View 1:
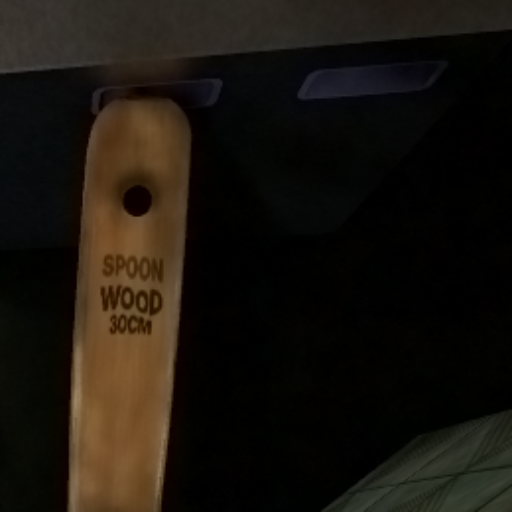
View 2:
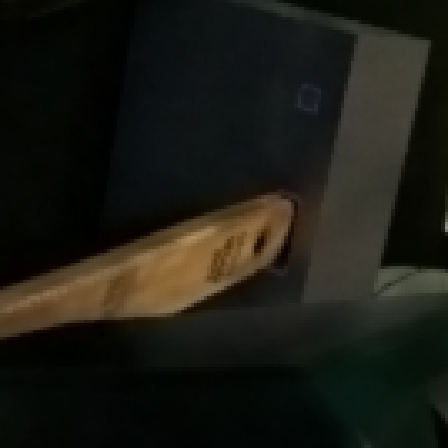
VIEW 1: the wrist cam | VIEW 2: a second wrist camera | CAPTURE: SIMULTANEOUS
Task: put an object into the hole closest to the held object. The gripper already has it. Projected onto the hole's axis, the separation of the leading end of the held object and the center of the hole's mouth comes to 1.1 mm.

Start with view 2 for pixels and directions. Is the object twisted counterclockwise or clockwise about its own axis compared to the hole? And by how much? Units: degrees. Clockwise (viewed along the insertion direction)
clockwise, 6 deg

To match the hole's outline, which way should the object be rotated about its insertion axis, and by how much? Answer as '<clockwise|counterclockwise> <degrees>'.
counterclockwise 6

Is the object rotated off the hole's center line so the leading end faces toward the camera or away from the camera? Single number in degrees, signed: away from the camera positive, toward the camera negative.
11

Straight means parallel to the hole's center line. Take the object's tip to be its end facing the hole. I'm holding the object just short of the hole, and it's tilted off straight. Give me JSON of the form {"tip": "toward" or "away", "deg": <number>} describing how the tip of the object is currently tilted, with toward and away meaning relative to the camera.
{"tip": "away", "deg": 11}

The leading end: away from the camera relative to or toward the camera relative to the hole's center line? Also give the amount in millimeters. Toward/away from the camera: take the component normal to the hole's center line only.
toward, 1.2 mm

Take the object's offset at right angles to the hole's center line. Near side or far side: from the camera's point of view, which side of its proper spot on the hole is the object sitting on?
Near side

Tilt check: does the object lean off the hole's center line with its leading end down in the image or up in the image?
up

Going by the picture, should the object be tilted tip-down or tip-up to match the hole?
tip-down
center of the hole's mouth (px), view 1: (155, 97)
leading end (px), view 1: (140, 105)
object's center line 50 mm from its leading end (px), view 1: (124, 350)
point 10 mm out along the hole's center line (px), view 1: (150, 154)
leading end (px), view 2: (280, 224)
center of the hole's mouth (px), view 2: (281, 233)
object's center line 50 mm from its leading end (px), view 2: (195, 261)
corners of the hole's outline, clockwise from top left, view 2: (277, 192), (299, 201), (284, 273), (262, 263)
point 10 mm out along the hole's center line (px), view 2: (260, 237)
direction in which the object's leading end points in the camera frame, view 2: [0.36, -0.09, 0.93]
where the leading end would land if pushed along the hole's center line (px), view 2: (282, 224)
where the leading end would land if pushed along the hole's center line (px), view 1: (141, 99)
